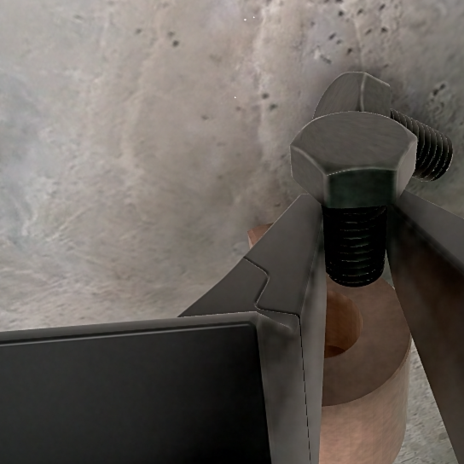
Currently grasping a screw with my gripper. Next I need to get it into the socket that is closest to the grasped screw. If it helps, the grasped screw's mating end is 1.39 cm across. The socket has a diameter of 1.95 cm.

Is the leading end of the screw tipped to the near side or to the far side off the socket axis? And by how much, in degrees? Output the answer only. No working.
1° to the far side

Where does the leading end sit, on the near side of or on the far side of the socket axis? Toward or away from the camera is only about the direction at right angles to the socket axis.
far side

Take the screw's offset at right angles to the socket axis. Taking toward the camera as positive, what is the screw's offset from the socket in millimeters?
-3 mm

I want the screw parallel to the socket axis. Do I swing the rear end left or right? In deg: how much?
1° left

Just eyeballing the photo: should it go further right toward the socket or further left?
It should go further left.

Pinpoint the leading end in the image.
[354, 267]

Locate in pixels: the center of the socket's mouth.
[320, 321]

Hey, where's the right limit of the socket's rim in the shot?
[362, 320]

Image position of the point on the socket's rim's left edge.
[278, 323]

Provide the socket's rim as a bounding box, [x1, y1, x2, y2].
[278, 290, 362, 358]

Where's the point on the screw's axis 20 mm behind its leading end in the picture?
[354, 194]

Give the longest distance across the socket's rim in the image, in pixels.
84

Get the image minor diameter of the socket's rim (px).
68

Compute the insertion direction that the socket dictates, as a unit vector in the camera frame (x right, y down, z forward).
[0.05, 0.87, 0.49]

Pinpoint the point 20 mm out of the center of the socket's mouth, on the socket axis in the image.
[316, 256]

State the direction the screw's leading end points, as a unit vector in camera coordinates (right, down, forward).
[0.03, 0.86, 0.50]

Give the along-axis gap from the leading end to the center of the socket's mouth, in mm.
14

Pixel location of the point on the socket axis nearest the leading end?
[317, 278]

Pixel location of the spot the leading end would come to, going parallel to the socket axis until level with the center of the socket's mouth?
[355, 310]

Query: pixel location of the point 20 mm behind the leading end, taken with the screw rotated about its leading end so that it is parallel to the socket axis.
[353, 194]
